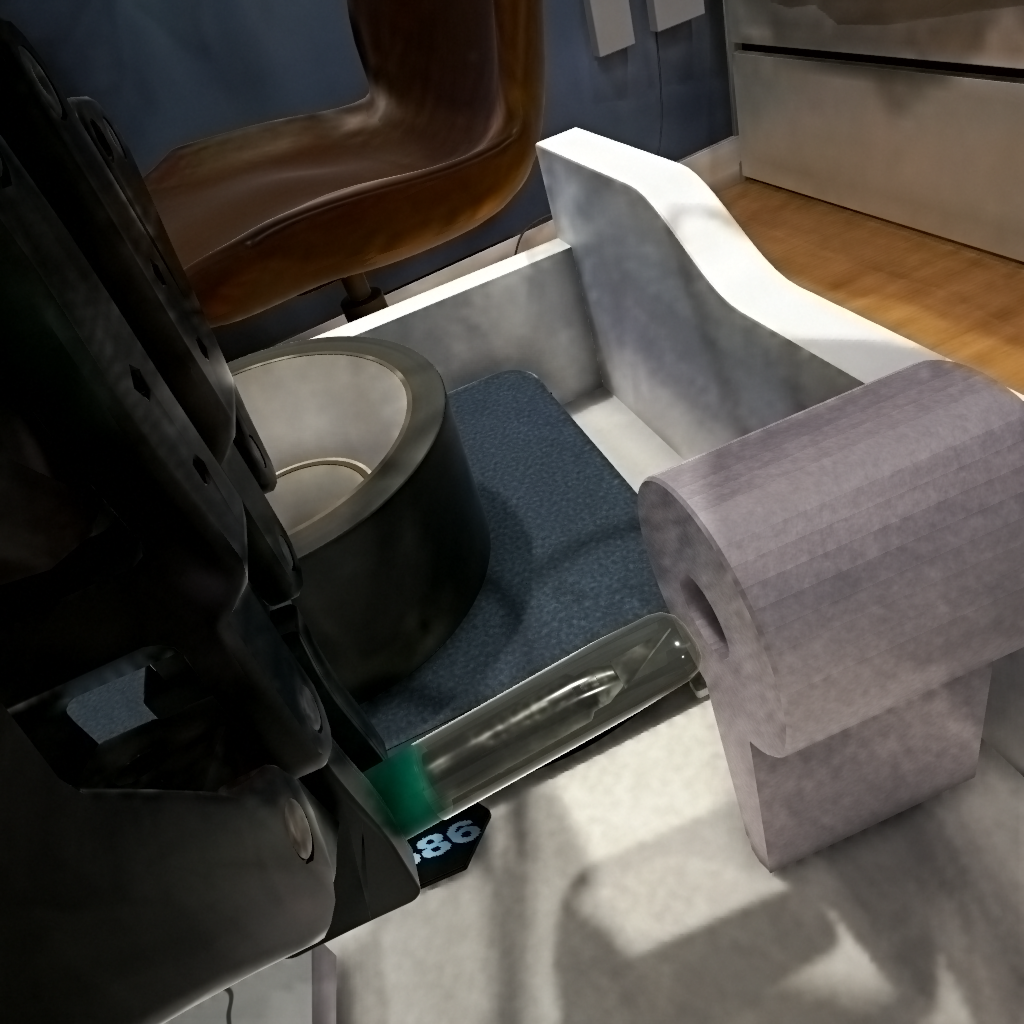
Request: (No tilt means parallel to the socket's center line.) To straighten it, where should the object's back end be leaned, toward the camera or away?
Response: It should be leaned toward the camera.

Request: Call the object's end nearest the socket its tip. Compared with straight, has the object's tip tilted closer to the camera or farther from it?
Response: Closer to the camera.

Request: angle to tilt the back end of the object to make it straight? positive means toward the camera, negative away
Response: +5.9°

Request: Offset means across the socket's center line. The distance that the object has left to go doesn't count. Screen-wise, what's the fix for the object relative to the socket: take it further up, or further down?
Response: Take it further up on the screen.

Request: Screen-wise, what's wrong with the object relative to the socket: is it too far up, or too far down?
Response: It's too far down on the screen.

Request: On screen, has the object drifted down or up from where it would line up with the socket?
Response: Down

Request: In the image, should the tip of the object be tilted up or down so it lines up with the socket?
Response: down

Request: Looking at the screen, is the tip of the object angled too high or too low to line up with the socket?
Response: Too high

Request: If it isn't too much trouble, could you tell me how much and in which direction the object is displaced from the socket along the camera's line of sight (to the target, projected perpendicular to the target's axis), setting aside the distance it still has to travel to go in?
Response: 3 mm toward the camera

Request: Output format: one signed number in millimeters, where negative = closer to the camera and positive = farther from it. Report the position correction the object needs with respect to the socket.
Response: 3
